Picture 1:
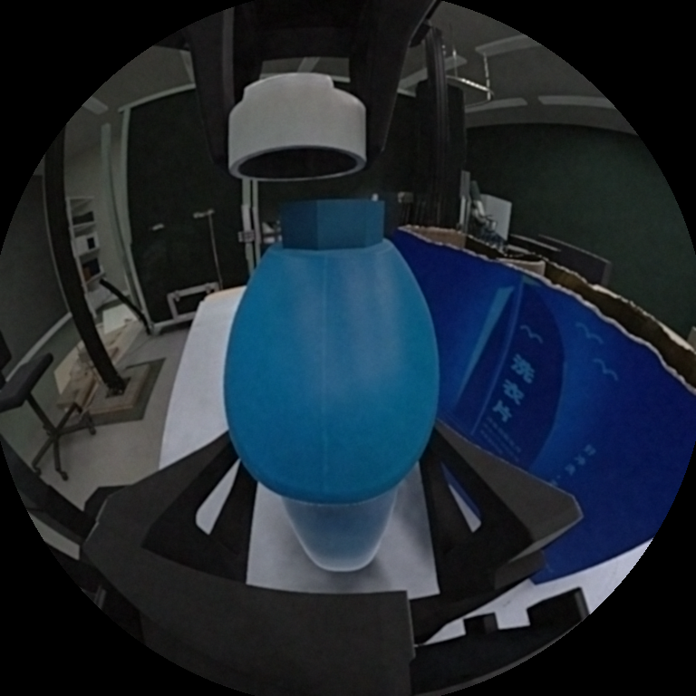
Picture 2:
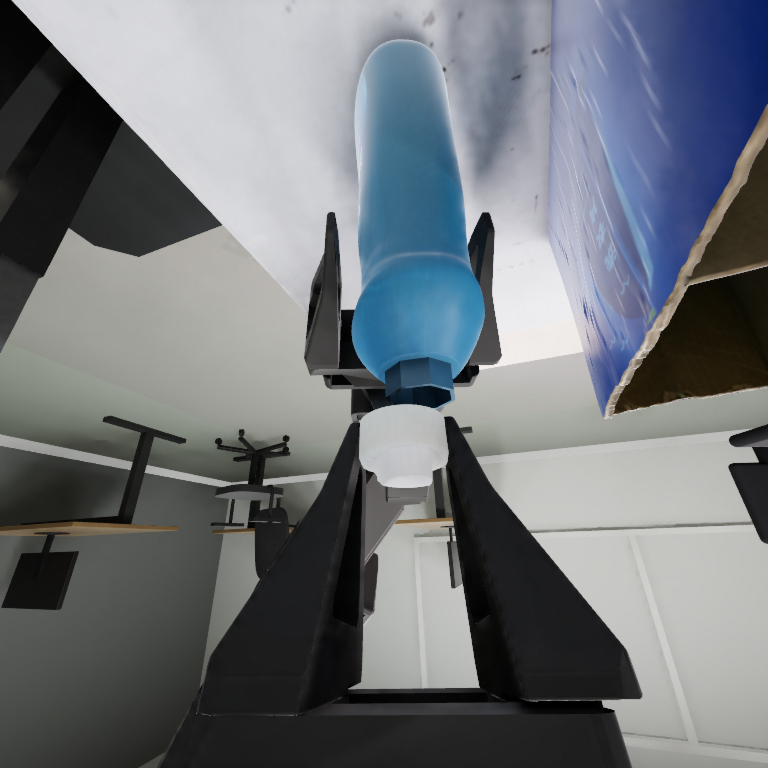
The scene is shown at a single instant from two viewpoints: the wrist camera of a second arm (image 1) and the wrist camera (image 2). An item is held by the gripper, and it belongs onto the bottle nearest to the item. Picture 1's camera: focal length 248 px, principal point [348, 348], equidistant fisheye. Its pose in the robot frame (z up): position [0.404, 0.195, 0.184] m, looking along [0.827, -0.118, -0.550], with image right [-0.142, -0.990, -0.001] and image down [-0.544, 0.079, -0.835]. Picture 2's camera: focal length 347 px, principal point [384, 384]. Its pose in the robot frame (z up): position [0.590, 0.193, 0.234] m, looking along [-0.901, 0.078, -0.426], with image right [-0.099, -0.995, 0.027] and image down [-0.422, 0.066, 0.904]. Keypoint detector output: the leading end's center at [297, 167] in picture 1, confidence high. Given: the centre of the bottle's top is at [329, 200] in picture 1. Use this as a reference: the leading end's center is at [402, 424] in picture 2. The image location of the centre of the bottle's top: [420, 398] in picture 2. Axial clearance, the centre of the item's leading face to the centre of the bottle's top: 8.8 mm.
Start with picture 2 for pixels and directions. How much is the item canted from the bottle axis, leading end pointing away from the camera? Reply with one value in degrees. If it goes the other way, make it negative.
6
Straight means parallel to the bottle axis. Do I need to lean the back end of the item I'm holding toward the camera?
No.
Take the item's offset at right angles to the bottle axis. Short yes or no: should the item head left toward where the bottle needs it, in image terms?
No
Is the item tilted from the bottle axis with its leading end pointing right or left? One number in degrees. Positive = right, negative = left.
0
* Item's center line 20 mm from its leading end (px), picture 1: [298, 98]
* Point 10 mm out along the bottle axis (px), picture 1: [328, 162]
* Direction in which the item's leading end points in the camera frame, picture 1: [0.01, 0.89, 0.46]
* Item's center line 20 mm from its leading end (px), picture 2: [405, 478]
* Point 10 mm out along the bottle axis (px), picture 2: [422, 424]
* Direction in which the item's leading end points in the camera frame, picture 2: [-0.02, -0.85, 0.52]
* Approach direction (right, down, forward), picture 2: [-0.03, -0.90, 0.43]
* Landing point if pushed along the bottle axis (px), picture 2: [401, 402]
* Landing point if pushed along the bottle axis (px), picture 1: [298, 201]
